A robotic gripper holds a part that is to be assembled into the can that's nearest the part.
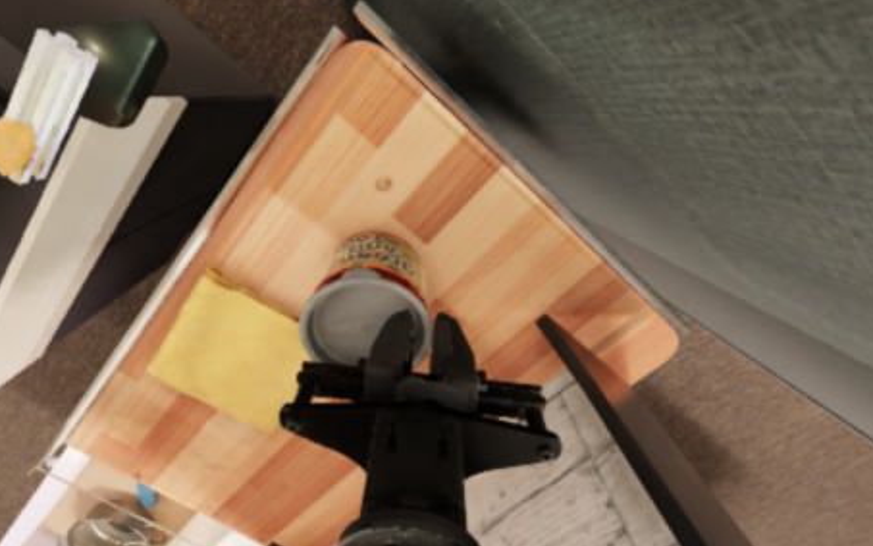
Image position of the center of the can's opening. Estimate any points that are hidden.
(367, 320)
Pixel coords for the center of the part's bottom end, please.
(366, 326)
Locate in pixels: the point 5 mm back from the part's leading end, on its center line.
(365, 333)
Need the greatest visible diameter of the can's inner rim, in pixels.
118 px
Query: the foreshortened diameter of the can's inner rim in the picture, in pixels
100 px
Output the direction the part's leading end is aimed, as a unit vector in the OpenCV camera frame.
[0.03, -0.48, 0.87]
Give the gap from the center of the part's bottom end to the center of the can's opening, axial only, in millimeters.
5.5 mm
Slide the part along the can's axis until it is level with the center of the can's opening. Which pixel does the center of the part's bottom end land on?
(367, 321)
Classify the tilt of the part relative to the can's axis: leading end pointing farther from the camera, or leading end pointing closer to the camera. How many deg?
closer, 5°
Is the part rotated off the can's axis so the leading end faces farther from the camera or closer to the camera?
closer
